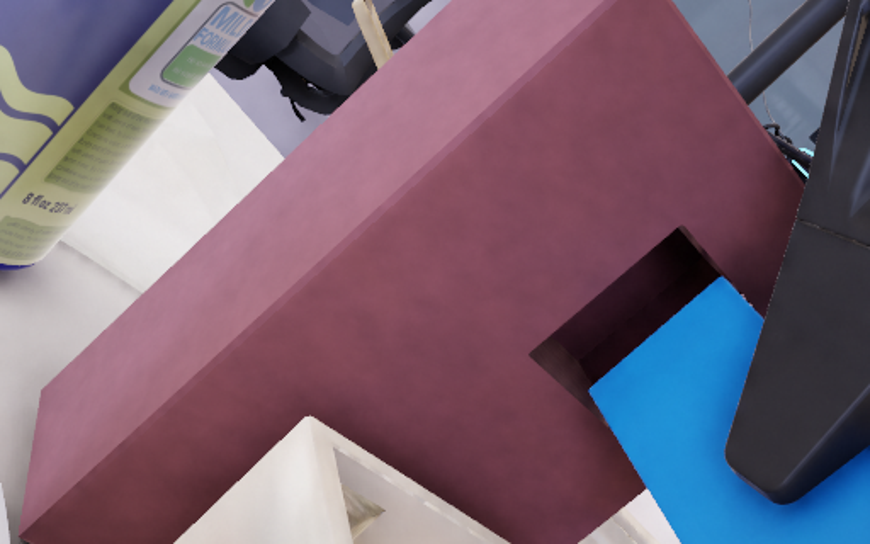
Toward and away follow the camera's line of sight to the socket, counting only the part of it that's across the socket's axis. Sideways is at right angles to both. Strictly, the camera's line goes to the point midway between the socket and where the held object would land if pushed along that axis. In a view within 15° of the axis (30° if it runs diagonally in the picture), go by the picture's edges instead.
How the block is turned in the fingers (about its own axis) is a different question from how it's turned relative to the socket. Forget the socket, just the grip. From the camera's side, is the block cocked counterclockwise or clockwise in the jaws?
counterclockwise
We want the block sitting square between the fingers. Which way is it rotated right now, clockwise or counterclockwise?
Right now it's rotated counterclockwise, by 6°.
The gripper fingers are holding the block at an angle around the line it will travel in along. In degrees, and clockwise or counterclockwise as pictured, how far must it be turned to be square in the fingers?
6 degrees, clockwise
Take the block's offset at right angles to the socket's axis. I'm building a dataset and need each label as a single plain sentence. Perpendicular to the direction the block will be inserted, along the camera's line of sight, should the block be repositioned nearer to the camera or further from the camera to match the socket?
It should be repositioned nearer to the camera.
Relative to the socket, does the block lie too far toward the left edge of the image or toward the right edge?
It lies too far toward the right edge.
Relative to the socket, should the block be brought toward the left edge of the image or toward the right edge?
It should be brought toward the left edge.
